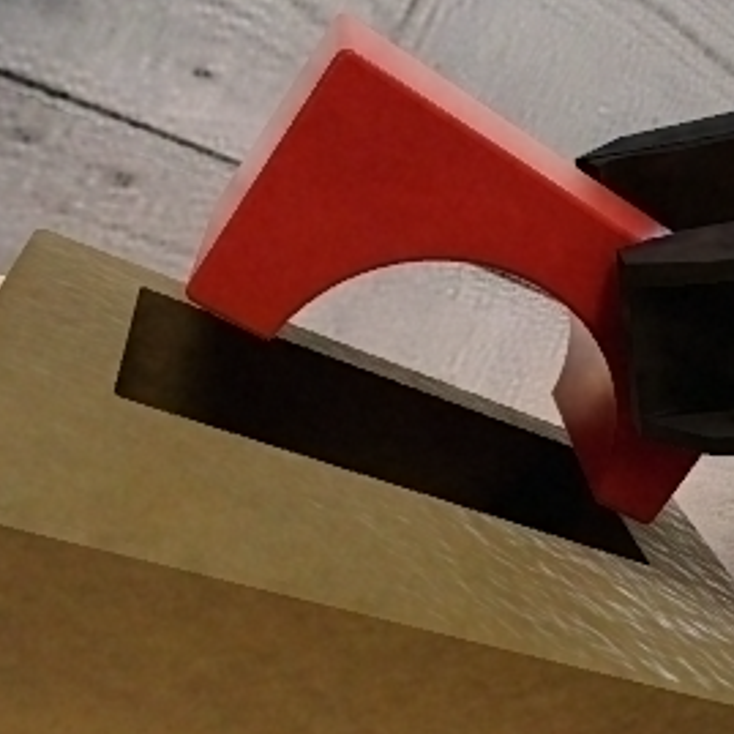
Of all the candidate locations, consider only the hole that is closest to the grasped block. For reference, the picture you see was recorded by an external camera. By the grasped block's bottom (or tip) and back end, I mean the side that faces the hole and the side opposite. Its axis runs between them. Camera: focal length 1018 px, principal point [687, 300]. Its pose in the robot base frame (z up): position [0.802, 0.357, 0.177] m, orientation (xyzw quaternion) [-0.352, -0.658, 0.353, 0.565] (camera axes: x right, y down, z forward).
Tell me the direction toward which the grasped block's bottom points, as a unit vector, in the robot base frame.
[-0.01, -0.12, -0.99]

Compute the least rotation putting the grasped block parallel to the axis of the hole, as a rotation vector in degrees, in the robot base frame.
[7, -1, 0]

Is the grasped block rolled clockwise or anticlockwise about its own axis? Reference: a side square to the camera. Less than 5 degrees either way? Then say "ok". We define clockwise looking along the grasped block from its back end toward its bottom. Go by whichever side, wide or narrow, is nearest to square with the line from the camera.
anticlockwise

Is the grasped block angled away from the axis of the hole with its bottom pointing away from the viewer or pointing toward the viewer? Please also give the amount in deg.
away, 2 degrees

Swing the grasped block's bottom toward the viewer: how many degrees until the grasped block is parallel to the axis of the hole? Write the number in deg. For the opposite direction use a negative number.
2

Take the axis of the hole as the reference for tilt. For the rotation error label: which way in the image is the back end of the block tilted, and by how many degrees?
Right, 6°

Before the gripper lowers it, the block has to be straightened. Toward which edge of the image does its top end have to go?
Left

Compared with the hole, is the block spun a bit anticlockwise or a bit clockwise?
clockwise

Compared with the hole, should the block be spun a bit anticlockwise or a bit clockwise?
anticlockwise

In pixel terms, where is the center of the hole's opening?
[400, 428]

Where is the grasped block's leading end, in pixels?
[431, 373]

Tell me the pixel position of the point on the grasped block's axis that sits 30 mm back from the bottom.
[570, 177]

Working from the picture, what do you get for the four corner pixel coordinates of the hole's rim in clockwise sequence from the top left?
[140, 285], [577, 448], [651, 566], [112, 395]

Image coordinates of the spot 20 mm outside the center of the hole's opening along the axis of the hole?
[475, 290]

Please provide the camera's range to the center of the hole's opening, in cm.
13.3 cm

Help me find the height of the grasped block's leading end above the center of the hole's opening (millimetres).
8.1 mm

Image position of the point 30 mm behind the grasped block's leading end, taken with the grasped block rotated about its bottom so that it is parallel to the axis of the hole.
[547, 161]

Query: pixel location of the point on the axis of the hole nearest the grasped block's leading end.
[430, 372]

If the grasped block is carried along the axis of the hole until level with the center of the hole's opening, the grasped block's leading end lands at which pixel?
[401, 429]
